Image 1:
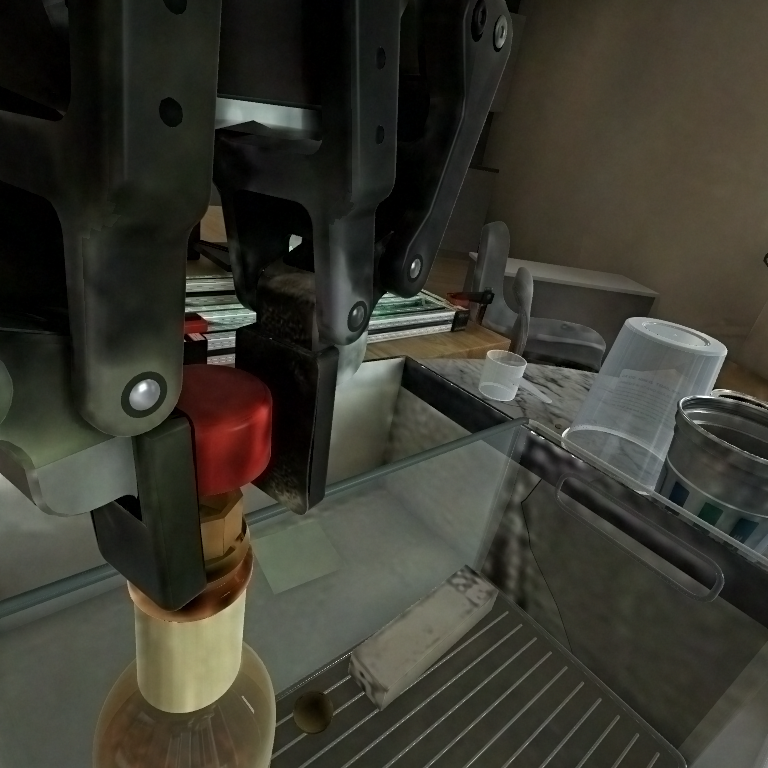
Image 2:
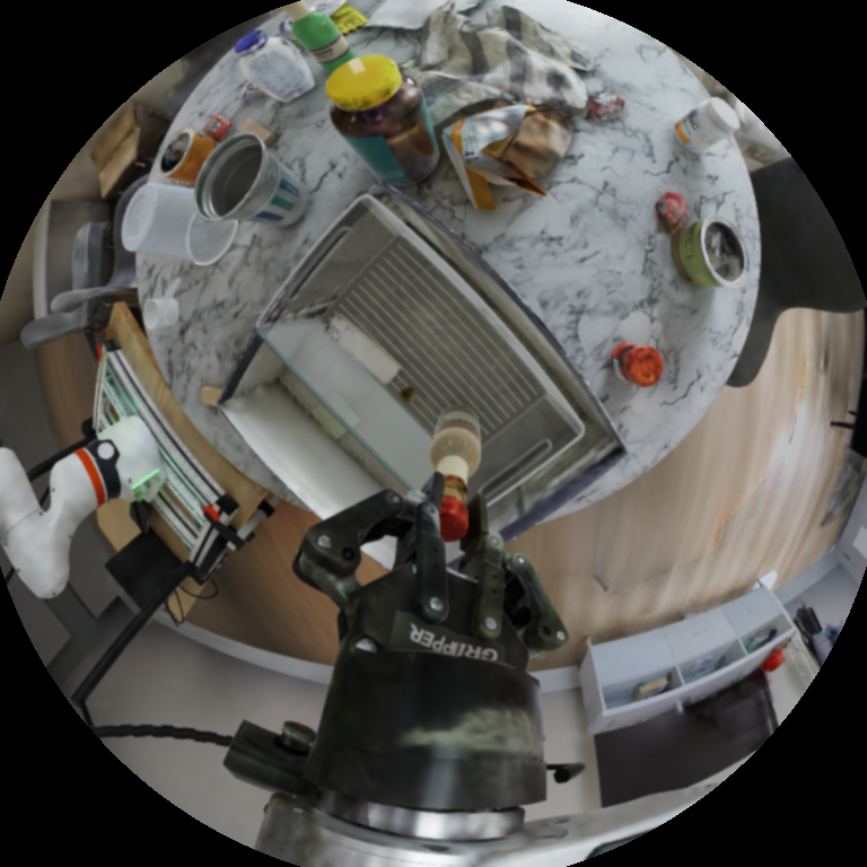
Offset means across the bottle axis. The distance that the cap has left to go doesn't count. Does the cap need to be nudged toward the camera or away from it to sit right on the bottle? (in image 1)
Away from it
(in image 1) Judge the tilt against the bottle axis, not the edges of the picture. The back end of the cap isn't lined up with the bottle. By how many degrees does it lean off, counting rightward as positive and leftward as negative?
-2°
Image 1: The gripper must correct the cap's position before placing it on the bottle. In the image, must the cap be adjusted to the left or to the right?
To the left
